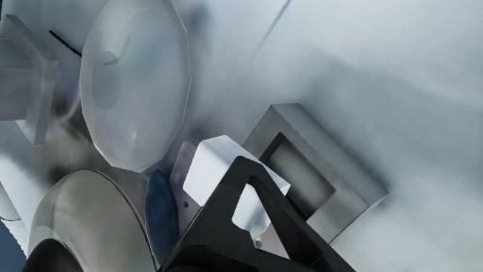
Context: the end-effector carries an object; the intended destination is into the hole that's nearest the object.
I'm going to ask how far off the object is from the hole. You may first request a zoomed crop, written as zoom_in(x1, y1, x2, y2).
zoom_in(160, 42, 390, 272)
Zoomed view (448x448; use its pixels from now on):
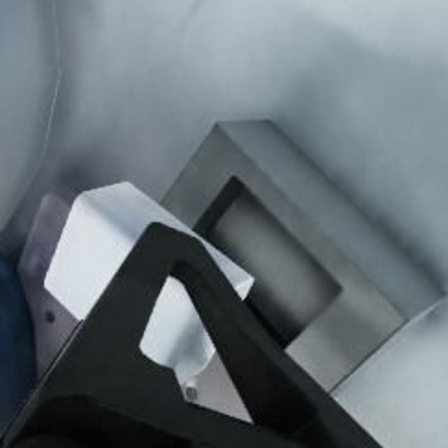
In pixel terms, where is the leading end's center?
(167, 271)
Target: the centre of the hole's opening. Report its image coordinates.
(252, 267)
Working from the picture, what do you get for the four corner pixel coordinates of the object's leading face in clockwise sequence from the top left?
(130, 179), (256, 276), (206, 366), (93, 267)
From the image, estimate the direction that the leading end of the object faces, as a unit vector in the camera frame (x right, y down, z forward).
[0.60, -0.17, 0.78]
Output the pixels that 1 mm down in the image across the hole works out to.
3.4
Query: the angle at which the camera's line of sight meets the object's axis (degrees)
40.1
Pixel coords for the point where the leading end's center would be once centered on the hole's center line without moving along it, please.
(201, 285)
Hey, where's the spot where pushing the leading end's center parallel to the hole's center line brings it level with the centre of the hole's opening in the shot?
(221, 255)
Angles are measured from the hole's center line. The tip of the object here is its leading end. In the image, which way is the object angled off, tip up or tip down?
Tip up
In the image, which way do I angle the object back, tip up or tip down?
Tip down
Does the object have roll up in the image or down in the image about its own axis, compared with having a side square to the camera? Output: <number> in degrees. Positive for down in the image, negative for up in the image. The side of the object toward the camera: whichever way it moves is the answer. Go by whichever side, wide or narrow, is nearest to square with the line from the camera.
-32.4
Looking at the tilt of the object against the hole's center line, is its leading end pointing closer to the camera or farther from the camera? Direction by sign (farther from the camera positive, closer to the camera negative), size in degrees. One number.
0.8
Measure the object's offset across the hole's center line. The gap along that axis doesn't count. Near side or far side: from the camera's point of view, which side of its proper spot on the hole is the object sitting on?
Far side
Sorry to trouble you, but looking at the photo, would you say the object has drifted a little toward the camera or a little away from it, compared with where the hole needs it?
away
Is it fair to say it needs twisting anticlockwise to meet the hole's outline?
No
